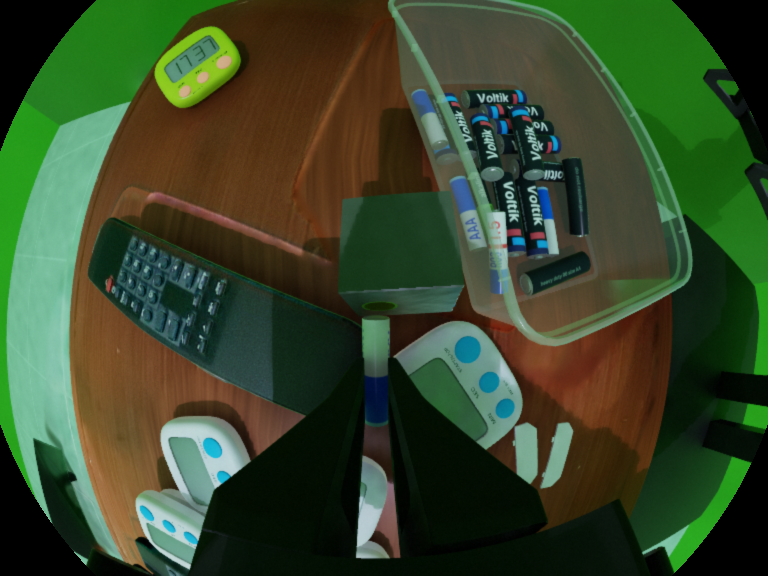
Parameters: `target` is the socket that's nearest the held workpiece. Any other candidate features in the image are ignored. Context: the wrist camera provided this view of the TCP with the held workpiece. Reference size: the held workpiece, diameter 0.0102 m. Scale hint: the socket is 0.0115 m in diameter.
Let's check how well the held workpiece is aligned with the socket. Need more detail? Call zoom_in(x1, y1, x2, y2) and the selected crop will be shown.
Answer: zoom_in(300, 280, 440, 420)
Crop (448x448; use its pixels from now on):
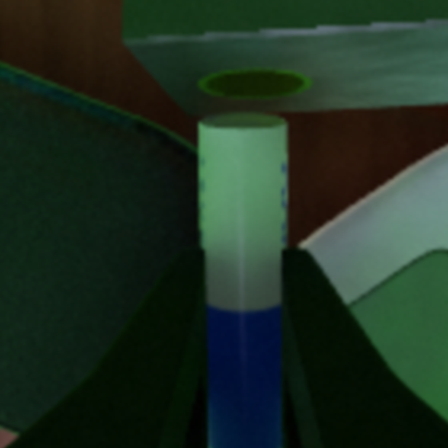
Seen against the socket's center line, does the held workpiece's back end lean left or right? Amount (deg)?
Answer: 1° left
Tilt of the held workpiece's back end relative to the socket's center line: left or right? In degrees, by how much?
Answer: 1° left
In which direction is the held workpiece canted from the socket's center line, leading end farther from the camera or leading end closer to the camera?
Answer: Closer
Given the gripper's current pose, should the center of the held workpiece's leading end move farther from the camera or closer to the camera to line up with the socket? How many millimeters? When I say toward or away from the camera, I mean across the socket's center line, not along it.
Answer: 1.9 mm closer
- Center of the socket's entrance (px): (254, 84)
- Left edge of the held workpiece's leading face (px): (198, 118)
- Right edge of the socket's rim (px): (304, 83)
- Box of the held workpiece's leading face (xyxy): [199, 112, 285, 124]
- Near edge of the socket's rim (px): (255, 71)
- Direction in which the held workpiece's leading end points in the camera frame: [0.00, -1.00, -0.04]
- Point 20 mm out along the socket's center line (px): (258, 256)
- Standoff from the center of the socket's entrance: 3.6 mm
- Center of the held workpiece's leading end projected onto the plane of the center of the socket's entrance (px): (242, 88)
